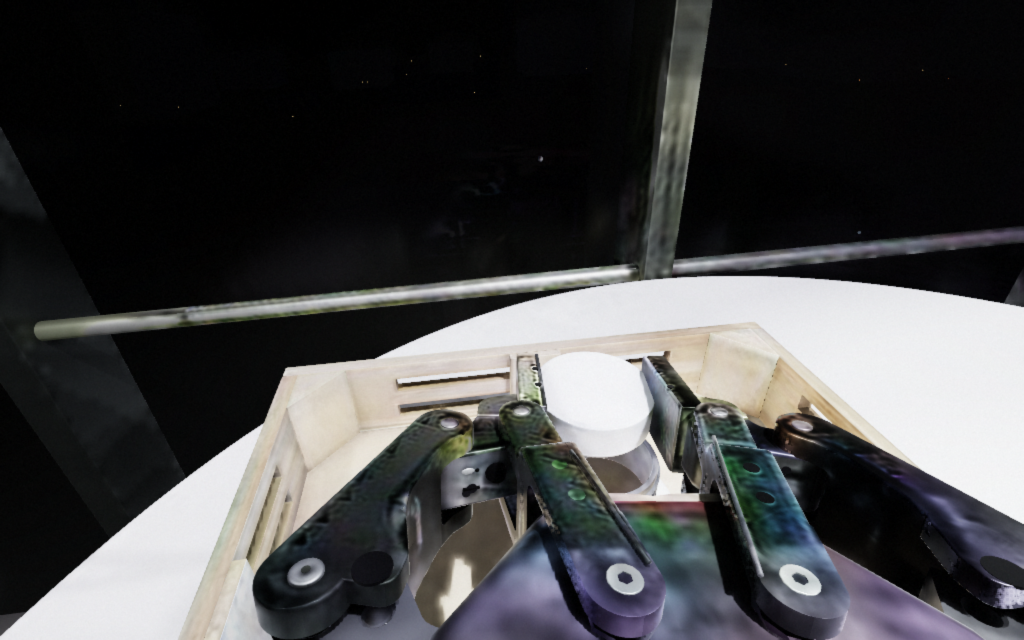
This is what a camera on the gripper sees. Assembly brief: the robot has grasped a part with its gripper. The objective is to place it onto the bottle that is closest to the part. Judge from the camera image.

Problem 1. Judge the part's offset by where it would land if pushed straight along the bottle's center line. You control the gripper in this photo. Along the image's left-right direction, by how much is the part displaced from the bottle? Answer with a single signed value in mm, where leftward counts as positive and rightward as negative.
+6.3 mm

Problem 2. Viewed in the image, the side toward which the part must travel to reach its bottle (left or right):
Right

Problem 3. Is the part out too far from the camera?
Yes

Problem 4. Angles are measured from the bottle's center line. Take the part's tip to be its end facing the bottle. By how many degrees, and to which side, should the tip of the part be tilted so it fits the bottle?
2° to the right

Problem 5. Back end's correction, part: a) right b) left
b

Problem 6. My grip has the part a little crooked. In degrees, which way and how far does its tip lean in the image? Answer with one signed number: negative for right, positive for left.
2°
